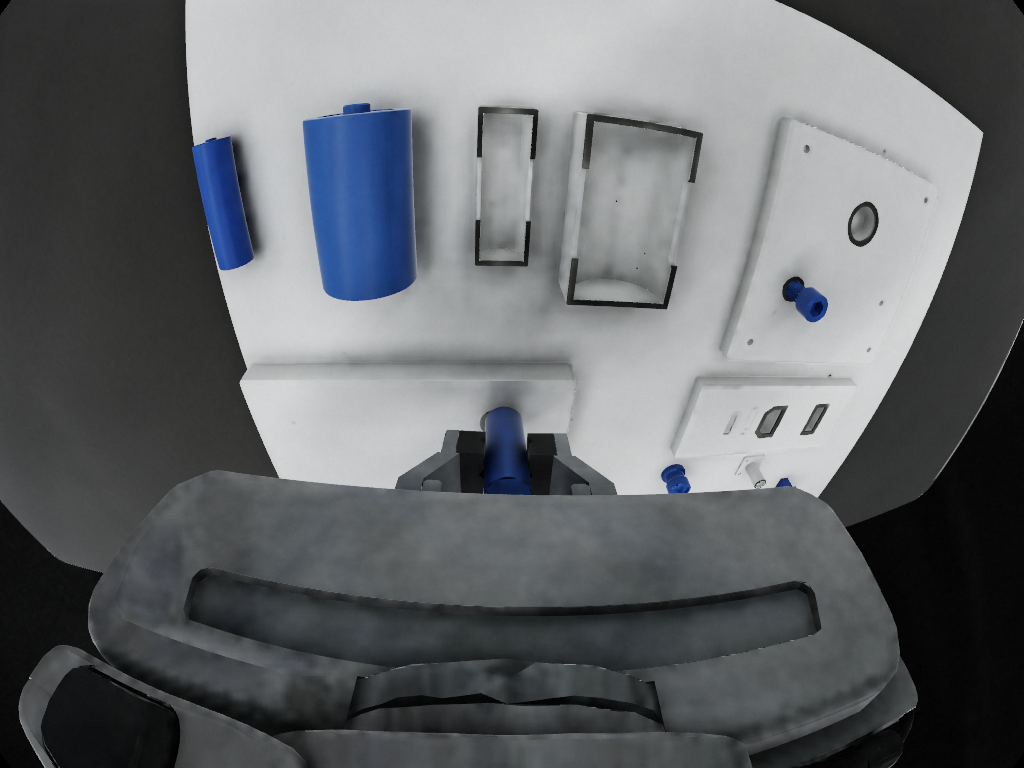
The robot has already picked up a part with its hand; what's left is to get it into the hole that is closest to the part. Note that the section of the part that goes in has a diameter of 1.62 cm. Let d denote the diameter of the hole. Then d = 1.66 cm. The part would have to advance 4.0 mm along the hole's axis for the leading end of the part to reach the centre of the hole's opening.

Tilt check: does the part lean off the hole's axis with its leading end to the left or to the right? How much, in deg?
right, 1 deg

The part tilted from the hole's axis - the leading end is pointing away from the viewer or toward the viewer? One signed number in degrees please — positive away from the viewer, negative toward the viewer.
13

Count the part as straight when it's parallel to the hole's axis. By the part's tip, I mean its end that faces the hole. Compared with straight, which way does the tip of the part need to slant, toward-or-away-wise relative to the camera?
Toward the camera

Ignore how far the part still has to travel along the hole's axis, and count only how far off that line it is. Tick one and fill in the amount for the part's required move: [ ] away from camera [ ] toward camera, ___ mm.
Away from camera, 4 mm

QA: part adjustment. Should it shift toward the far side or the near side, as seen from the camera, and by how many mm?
Far side, 4 mm

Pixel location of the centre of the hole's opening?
(499, 423)

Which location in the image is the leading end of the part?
(503, 422)

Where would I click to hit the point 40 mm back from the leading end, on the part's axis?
(506, 479)

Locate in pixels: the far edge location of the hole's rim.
(499, 437)

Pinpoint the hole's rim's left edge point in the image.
(479, 424)

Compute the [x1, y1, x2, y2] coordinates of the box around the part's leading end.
[485, 406, 522, 438]

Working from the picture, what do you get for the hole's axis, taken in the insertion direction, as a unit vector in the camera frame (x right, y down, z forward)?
[-0.06, -0.61, 0.79]

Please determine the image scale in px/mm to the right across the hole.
2.3

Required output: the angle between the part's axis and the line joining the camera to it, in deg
30 deg

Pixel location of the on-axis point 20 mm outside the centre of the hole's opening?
(500, 456)

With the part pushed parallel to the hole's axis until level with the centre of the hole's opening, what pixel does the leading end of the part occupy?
(503, 416)
